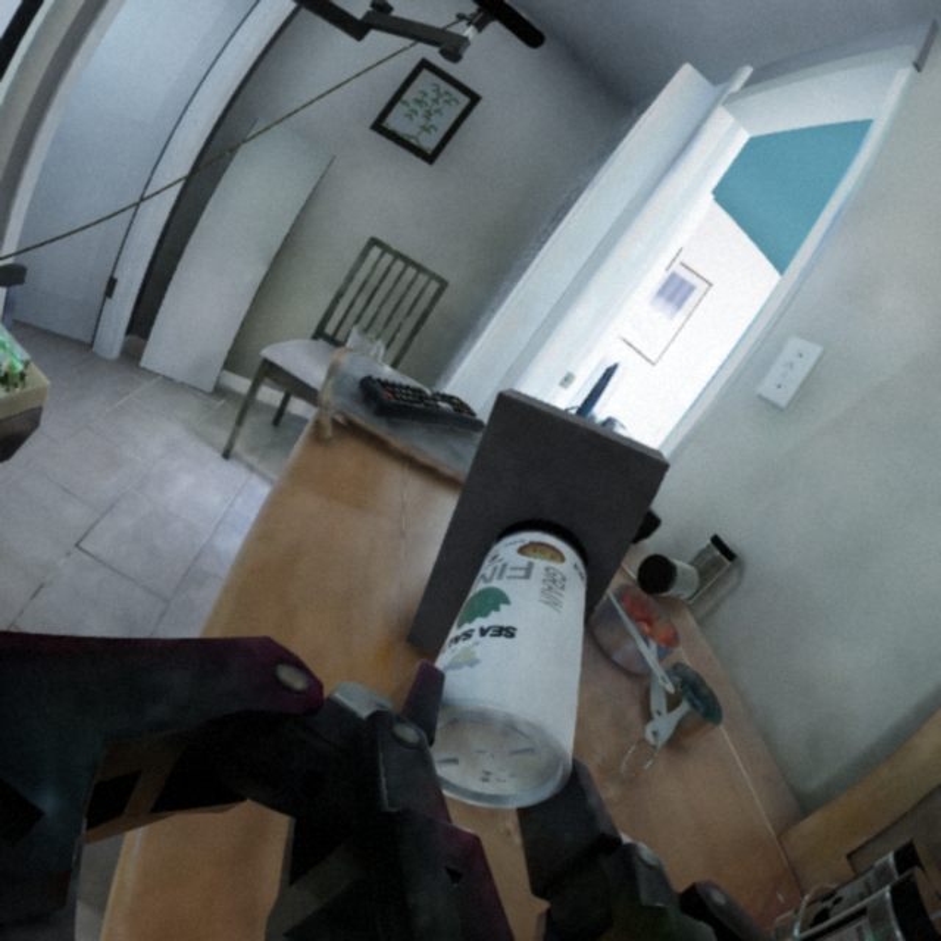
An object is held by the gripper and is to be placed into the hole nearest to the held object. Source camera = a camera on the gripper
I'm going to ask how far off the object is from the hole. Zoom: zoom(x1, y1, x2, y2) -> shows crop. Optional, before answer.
zoom(290, 380, 740, 830)
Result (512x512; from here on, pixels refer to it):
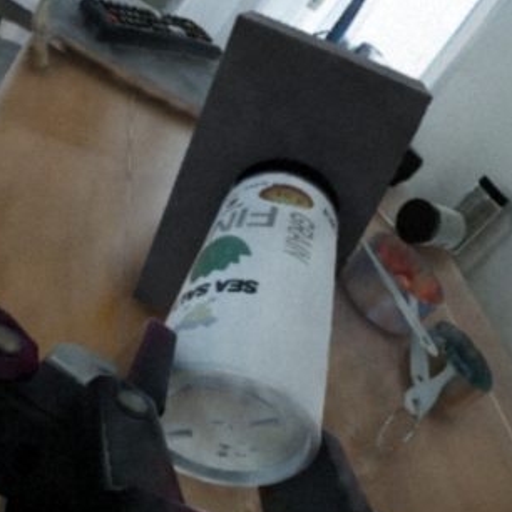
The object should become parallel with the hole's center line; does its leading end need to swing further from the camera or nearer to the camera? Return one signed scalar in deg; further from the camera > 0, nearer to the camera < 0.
4
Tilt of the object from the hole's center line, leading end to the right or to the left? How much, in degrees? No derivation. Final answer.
2° left
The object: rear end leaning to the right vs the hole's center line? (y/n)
Yes
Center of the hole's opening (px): (281, 213)
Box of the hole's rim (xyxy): [225, 158, 340, 263]
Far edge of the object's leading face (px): (262, 271)
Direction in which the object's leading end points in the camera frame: [0.24, -0.29, 0.93]
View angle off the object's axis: 31°
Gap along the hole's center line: 0.0111 m
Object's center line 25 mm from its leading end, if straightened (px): (266, 260)
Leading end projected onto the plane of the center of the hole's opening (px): (282, 211)
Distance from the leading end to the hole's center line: 0.0006 m
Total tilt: 4°
